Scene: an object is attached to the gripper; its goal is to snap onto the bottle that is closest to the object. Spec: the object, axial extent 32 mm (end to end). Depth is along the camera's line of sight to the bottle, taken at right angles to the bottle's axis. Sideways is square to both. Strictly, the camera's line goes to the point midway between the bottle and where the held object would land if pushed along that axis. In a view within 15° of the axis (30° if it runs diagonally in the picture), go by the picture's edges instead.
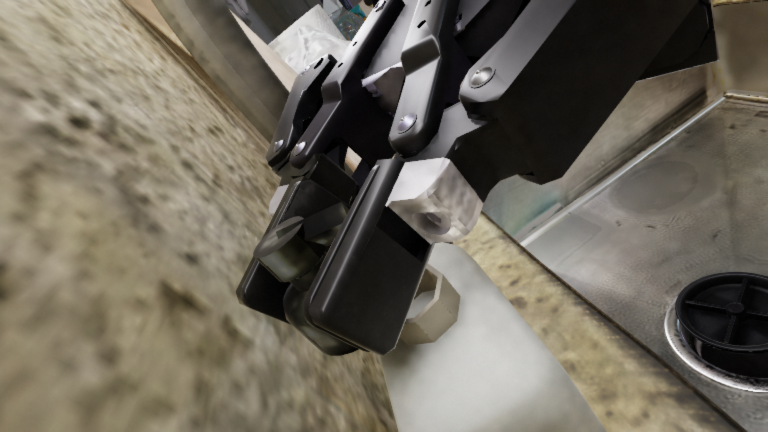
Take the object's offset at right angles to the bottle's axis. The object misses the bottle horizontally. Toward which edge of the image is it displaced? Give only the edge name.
left
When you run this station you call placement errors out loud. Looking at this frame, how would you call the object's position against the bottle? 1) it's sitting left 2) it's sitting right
1
